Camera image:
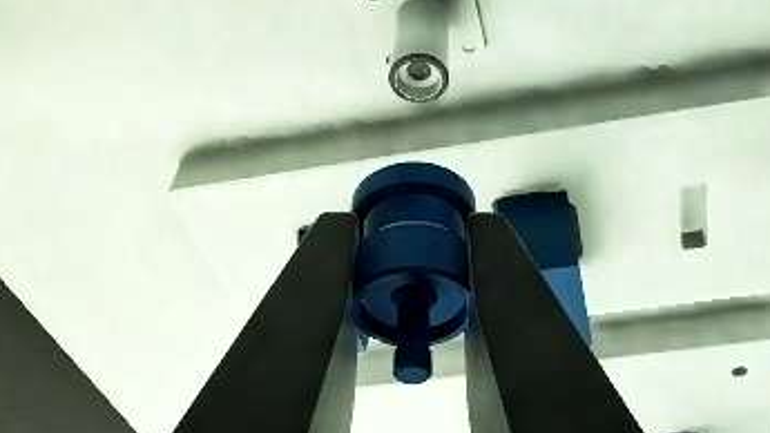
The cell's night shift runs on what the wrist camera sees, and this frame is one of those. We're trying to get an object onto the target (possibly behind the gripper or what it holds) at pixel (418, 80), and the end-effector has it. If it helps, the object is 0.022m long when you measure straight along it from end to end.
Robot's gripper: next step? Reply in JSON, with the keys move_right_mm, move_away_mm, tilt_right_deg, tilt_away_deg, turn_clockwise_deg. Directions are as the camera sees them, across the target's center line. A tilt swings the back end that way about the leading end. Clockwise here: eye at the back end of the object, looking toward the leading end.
{"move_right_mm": -0.2, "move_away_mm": -3.4, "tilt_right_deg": -1, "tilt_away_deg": 0, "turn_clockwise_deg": 0}
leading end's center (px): (413, 203)
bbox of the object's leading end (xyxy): [352, 158, 475, 243]
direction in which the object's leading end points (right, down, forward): [-0.02, -0.61, 0.79]
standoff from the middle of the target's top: 20.0 mm
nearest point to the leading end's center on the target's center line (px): (413, 183)
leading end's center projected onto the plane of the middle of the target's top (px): (419, 99)
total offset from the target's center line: 3.4 mm
